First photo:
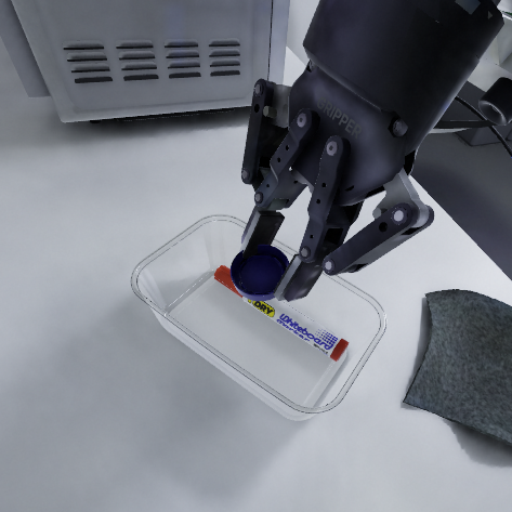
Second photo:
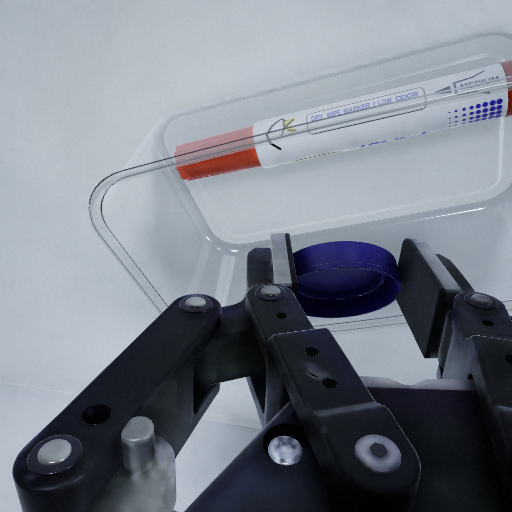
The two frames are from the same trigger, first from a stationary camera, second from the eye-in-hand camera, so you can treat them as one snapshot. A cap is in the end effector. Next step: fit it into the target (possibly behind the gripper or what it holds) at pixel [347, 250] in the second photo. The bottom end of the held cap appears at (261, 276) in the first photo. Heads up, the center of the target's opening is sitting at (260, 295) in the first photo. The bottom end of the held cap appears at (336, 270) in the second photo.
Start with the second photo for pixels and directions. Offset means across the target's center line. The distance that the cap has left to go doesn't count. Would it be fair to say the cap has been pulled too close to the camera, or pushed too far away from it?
pulled

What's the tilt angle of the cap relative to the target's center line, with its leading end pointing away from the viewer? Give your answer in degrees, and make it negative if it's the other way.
-12.9

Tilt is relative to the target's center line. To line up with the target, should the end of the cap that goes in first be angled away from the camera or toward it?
away

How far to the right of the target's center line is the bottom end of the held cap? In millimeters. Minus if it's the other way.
-4.4

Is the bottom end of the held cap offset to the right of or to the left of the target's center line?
left

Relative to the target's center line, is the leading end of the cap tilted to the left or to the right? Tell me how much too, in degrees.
1.1 degrees left
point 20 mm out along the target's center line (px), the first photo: (261, 277)
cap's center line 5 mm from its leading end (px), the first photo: (260, 272)
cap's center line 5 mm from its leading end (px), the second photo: (337, 283)
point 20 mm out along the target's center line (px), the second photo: (351, 293)
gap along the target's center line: 13.5 mm
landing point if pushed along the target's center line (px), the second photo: (334, 242)
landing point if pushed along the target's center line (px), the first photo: (260, 287)
